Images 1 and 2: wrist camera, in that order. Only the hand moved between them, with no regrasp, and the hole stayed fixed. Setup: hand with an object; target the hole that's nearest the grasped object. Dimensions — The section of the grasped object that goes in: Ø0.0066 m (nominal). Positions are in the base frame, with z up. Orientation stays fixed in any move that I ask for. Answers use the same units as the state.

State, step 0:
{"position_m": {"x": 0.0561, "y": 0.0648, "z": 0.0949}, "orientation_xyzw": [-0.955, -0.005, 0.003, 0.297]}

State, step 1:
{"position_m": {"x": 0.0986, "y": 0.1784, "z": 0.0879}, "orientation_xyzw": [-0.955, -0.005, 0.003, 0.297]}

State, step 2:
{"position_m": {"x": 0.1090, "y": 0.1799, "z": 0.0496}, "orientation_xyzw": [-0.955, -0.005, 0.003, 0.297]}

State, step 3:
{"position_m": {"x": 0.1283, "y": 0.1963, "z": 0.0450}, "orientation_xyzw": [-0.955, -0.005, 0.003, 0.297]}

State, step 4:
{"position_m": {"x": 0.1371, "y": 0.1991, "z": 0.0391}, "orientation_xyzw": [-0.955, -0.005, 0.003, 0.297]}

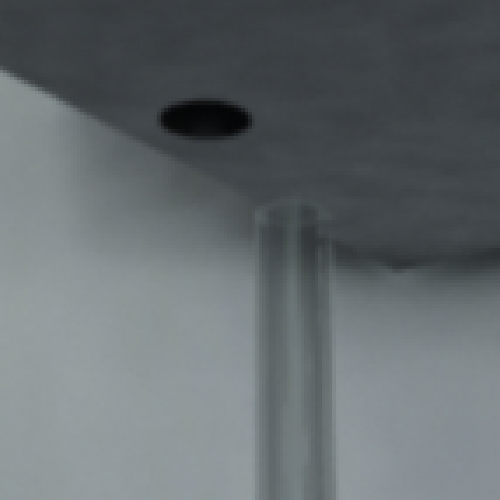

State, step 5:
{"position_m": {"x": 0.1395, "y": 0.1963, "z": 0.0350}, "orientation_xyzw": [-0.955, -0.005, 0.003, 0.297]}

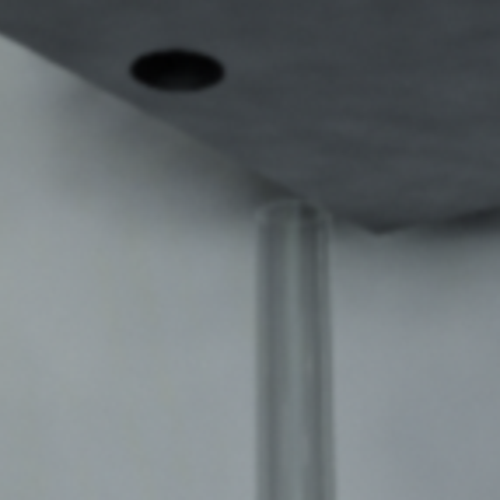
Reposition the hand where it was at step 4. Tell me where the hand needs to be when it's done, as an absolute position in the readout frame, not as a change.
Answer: {"x": 0.1371, "y": 0.1991, "z": 0.0391}
